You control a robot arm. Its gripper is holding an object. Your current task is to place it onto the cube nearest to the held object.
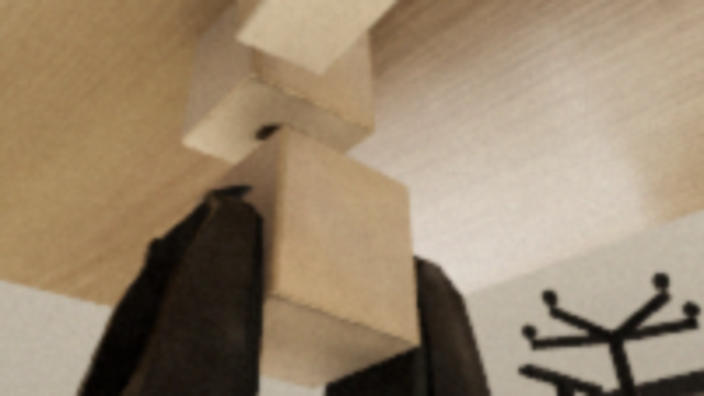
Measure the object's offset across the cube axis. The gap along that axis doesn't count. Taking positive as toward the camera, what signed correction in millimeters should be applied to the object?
-3.0 mm
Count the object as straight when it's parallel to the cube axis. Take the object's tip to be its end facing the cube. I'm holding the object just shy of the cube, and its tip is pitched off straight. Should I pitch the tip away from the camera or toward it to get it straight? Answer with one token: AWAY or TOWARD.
TOWARD
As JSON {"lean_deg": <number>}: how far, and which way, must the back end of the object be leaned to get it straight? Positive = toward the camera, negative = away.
{"lean_deg": -3}
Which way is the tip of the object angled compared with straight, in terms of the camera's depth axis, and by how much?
Away from the camera, 3°
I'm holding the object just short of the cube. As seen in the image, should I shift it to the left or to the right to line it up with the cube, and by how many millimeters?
To the left, 5.4 mm
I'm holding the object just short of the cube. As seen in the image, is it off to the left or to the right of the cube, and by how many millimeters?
To the right, 5.4 mm
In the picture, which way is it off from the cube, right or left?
right
